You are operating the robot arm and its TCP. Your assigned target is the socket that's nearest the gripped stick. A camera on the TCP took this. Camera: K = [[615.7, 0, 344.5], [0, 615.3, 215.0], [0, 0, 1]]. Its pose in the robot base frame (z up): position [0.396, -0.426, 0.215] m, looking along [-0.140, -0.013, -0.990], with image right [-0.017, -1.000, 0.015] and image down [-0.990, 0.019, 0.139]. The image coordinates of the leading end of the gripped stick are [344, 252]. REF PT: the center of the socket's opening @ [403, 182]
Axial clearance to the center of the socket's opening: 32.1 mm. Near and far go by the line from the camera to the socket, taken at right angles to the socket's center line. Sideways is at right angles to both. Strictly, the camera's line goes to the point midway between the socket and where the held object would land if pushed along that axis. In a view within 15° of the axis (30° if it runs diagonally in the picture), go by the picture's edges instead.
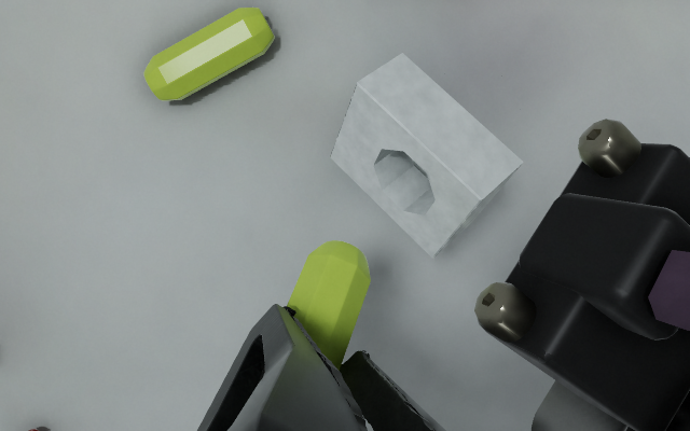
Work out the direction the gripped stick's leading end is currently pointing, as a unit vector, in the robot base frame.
[0.71, -0.34, -0.62]
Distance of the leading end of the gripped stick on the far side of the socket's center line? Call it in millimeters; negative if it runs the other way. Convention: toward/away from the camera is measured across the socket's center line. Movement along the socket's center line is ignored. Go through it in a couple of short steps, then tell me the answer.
Leading end at [344, 252], socket at [403, 182]
Gap along the axis ≈ 32.1 mm
Pushed straight in, it lands at [416, 193]
Its miss has a component of 2.6 px towards the camera
Scale that way ≈ 1.86 px/mm
Offset = 2.6 / 1.86 = 1.4 mm
So: -1.4
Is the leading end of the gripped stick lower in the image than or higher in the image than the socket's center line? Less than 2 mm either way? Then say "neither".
Lower
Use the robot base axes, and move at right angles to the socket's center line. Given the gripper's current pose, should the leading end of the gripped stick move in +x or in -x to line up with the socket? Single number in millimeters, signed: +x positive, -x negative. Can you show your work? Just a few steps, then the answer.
Move down in the image ≈ -5.3 mm, along [-0.77, -0.62, 0.15]
Move away from the camera ≈ 1.4 mm, along [-0.44, 0.35, -0.83]
x: -5.3 × -0.77 + 1.4 × -0.44 = 3.5 mm
So: +3.5
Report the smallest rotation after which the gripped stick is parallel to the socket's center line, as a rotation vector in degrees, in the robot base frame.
[-15, 6, -20]
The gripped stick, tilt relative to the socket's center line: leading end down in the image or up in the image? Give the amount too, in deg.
Up, 25 degrees
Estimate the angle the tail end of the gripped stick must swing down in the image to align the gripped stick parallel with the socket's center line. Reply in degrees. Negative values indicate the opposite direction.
-25
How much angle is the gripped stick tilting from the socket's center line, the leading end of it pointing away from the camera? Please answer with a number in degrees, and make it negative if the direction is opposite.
+5
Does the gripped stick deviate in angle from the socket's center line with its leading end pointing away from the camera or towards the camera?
Away
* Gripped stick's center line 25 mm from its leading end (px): [314, 330]
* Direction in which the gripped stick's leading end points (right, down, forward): [0.32, -0.79, 0.52]
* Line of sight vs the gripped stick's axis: 62 degrees
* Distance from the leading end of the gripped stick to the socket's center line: 5.4 mm
